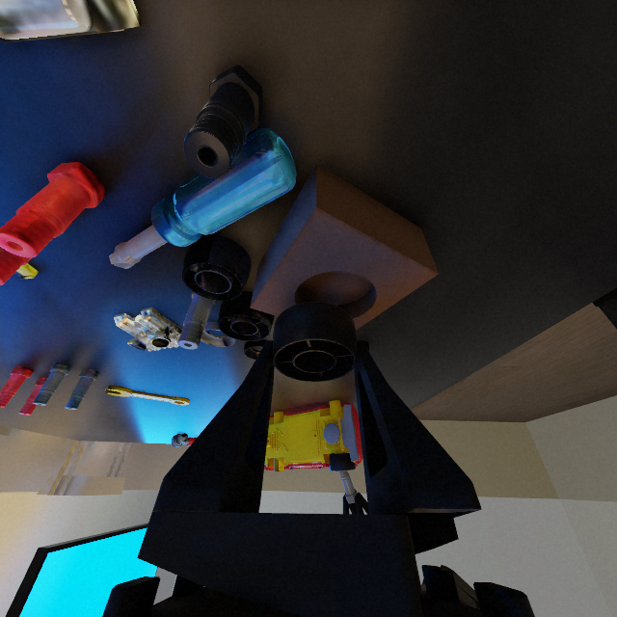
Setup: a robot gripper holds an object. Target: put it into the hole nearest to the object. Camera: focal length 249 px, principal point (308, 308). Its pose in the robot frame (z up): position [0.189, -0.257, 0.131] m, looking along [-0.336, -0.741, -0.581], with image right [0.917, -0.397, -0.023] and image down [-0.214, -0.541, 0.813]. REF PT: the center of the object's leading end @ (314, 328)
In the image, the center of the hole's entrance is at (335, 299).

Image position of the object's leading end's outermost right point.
(354, 327)
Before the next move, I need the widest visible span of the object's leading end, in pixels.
80
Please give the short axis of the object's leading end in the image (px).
49
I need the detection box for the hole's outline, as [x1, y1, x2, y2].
[294, 271, 376, 321]
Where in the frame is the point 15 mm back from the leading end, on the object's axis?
(314, 350)
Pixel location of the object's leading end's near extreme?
(312, 300)
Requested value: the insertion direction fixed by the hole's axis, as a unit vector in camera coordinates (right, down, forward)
[0.02, -0.81, 0.58]
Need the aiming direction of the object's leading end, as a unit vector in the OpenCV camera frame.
[0.01, -0.74, 0.68]
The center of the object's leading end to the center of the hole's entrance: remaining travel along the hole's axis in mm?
16 mm
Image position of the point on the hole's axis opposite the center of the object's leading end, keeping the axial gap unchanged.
(336, 322)
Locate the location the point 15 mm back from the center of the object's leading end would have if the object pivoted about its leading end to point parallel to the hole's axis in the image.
(314, 351)
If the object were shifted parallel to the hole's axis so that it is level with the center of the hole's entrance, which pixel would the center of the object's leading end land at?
(314, 306)
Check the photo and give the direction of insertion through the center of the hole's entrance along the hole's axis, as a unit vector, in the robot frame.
[0.00, 0.00, -1.00]
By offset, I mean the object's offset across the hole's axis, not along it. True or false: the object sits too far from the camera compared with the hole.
True
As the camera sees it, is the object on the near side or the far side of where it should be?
the far side
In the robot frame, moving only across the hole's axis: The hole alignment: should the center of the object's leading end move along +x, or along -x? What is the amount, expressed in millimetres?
14 mm +x
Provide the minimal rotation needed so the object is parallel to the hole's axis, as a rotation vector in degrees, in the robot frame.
[6, -4, 0]
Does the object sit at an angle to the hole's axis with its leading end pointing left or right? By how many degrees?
1° left
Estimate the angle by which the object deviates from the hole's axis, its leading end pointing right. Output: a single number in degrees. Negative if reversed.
-1
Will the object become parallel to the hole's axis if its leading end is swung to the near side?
Yes
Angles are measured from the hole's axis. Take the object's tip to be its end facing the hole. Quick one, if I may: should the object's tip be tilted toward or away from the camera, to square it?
Toward
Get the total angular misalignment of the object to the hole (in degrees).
7
